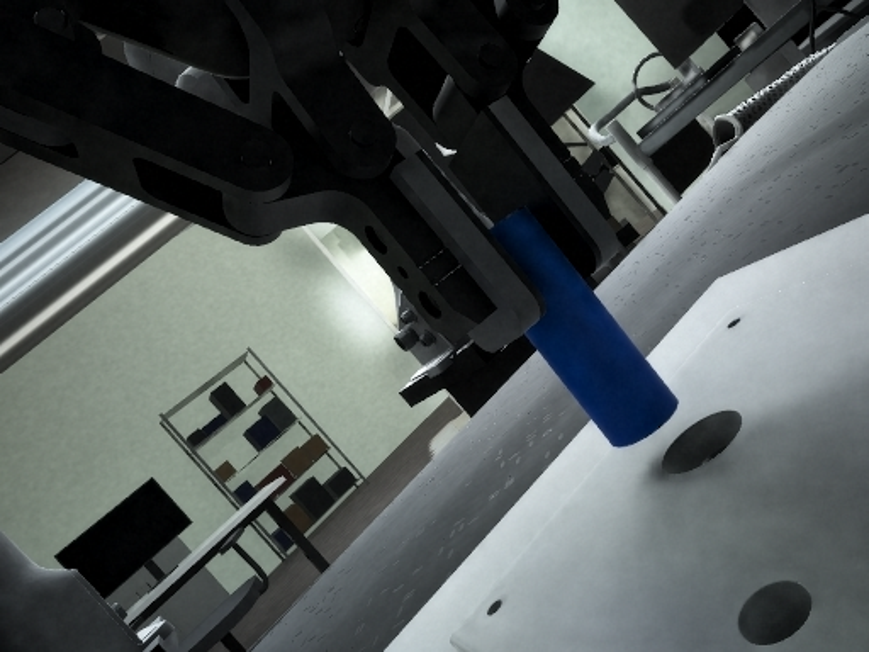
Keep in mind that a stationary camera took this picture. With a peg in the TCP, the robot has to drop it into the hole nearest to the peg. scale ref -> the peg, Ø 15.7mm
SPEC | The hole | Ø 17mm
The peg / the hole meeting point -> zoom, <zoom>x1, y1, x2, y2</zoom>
<zoom>439, 180, 869, 610</zoom>
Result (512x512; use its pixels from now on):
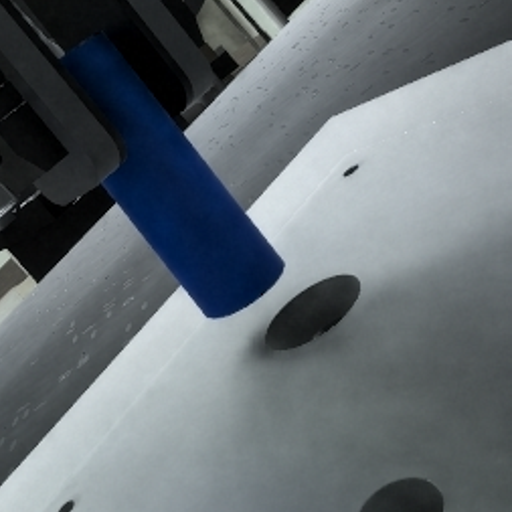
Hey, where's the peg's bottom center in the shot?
(245, 290)
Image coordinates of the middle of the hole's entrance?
(310, 311)
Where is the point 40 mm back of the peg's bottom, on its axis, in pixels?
(97, 102)
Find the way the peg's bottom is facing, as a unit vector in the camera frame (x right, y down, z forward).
[0.61, 0.79, -0.03]
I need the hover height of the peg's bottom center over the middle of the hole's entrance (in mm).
6.8 mm
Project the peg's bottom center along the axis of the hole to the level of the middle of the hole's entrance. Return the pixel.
(272, 321)
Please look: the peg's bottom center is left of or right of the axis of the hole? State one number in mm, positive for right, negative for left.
-5.7
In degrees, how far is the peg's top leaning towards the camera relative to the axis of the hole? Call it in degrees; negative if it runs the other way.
-3
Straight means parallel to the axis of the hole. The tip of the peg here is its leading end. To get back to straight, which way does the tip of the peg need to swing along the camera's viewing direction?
Away from the camera
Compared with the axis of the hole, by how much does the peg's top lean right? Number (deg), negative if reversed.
3
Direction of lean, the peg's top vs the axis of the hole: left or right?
Right
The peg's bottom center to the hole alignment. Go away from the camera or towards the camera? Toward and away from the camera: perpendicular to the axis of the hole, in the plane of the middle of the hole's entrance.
Towards
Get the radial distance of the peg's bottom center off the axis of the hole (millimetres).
8.2 mm
